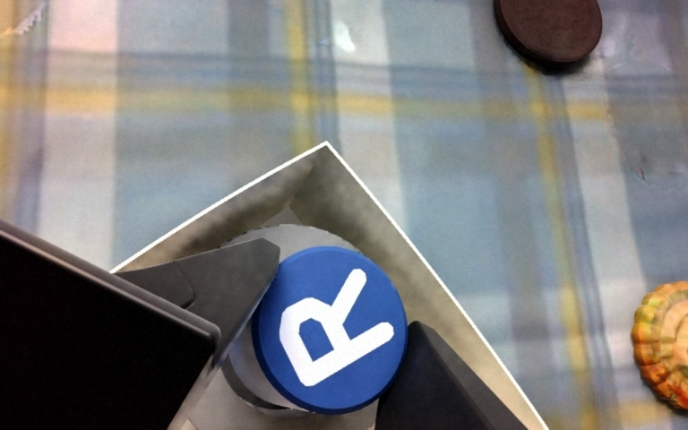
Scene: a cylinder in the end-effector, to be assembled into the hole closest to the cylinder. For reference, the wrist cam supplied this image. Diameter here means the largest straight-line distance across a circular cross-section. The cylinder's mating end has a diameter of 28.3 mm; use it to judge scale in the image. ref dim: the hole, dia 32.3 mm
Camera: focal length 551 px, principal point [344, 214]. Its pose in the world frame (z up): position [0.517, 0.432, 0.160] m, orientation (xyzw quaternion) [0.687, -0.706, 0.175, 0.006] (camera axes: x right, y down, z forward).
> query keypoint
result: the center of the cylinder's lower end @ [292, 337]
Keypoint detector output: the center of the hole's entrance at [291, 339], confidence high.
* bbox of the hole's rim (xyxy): [216, 267, 360, 416]
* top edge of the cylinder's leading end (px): [293, 272]
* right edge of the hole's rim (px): [361, 340]
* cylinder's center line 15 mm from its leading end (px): [311, 332]
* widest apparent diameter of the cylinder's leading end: 134 px
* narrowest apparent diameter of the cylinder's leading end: 126 px
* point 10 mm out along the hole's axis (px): [298, 338]
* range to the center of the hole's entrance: 12.5 cm
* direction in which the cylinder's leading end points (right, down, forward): [-0.33, 0.26, 0.91]
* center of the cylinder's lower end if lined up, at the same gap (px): [293, 339]
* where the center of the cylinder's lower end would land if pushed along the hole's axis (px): [290, 337]
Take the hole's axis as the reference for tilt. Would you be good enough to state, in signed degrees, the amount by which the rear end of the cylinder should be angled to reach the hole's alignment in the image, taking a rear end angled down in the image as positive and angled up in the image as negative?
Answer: +2°
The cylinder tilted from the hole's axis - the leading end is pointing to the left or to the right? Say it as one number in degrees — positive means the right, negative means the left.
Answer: -5
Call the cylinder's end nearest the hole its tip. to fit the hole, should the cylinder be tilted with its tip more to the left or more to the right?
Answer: right
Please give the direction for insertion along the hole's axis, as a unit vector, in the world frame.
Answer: [0.00, 0.00, -1.00]
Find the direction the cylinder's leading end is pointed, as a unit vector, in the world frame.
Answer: [-0.03, 0.08, -1.00]
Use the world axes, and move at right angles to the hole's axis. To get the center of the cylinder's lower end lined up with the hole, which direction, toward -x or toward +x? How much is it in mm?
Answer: 0 mm
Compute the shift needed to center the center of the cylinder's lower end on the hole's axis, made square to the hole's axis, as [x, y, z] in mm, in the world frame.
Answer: [-0.4, -0.2, 0.0]
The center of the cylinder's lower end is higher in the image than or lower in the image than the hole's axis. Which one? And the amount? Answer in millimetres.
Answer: 0 mm
